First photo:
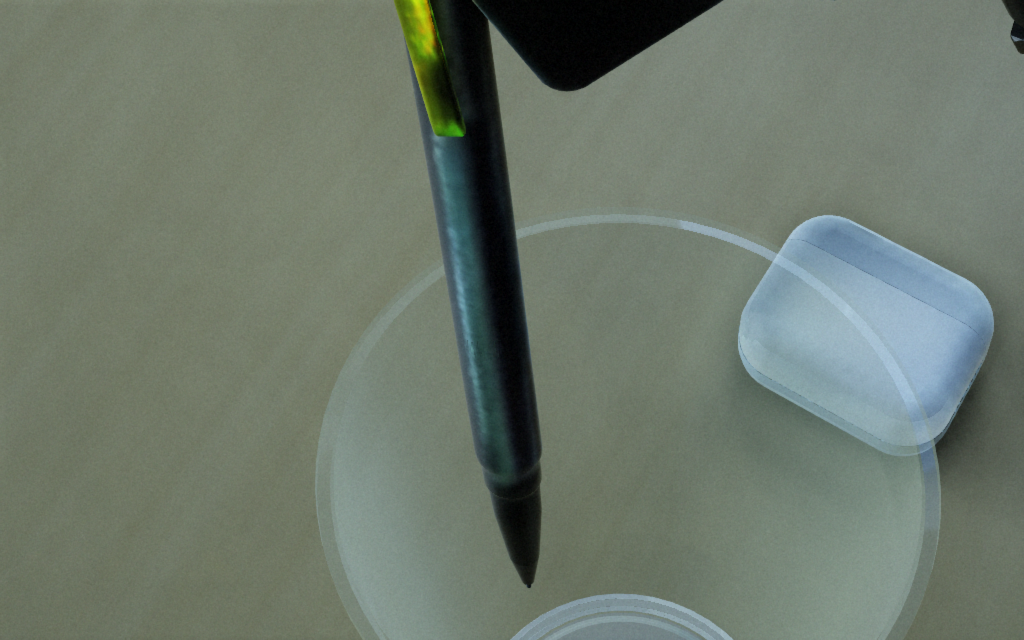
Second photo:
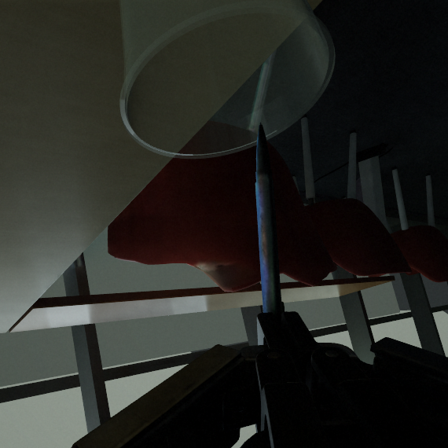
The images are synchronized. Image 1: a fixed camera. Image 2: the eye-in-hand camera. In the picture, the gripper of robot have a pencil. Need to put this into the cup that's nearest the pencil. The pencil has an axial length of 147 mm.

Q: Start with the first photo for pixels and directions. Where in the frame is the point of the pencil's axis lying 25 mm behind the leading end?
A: [511, 478]
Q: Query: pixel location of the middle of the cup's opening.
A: [625, 465]
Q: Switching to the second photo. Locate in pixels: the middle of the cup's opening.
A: [226, 101]
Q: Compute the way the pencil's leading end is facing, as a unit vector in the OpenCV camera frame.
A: [-0.04, -0.99, 0.11]
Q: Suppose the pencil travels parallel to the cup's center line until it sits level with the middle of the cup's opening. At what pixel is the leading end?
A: [259, 118]
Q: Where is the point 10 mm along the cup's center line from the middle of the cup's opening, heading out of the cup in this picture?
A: [231, 121]
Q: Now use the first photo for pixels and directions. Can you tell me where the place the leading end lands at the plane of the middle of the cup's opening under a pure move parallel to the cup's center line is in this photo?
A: [529, 593]
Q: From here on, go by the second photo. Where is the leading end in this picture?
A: [260, 122]
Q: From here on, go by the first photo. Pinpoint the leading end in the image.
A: [529, 586]
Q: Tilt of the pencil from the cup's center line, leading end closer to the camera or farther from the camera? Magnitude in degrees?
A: 9° closer
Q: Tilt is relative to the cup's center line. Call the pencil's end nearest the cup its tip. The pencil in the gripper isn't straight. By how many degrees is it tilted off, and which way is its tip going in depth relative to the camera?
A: 9°, tip toward the camera
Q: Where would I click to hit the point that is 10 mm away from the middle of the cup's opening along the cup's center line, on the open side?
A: [626, 431]
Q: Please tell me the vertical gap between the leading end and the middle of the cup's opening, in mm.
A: 2
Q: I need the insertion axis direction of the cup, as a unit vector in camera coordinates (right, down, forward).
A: [0.03, 0.55, 0.84]
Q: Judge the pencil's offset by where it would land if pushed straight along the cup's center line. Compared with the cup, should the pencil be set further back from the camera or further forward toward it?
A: Further back
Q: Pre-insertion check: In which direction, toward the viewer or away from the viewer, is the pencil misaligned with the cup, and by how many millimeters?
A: Toward the viewer, 21 mm
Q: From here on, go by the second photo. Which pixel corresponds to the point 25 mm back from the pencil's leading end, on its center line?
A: [263, 170]
